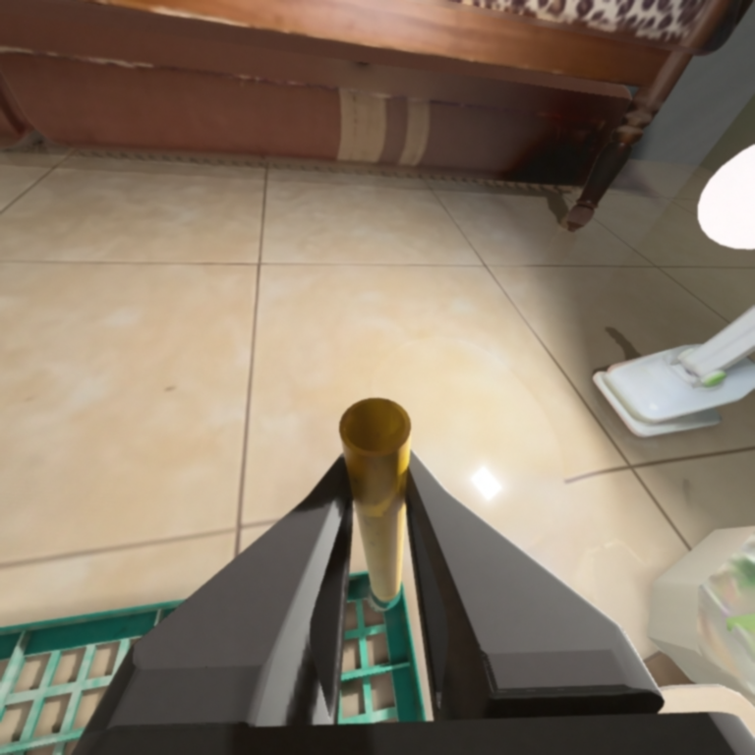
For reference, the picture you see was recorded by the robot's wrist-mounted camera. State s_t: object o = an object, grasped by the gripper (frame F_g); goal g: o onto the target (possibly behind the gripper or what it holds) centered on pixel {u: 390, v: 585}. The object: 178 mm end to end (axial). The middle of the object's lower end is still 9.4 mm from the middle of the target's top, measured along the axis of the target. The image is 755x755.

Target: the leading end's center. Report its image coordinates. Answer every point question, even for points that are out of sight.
(385, 583)
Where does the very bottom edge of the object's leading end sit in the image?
(385, 600)
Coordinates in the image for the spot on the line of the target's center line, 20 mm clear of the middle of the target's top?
(394, 580)
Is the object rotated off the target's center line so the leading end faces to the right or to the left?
Right
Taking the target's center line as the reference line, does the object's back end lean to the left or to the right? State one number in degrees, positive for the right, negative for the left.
-8.9
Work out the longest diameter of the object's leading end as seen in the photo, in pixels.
34 px
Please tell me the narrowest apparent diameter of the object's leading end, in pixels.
29 px
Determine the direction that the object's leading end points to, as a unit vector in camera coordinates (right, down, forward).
[0.03, 0.70, 0.71]
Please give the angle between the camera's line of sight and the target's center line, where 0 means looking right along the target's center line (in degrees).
11.3 degrees
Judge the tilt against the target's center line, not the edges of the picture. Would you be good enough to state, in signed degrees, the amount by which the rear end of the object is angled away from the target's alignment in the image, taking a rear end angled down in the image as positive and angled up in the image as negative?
-4.4°
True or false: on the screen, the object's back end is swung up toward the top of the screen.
True
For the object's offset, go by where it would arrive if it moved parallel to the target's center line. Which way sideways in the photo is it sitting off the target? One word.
left
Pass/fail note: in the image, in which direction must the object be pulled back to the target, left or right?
Right
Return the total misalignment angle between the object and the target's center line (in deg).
10.0 degrees
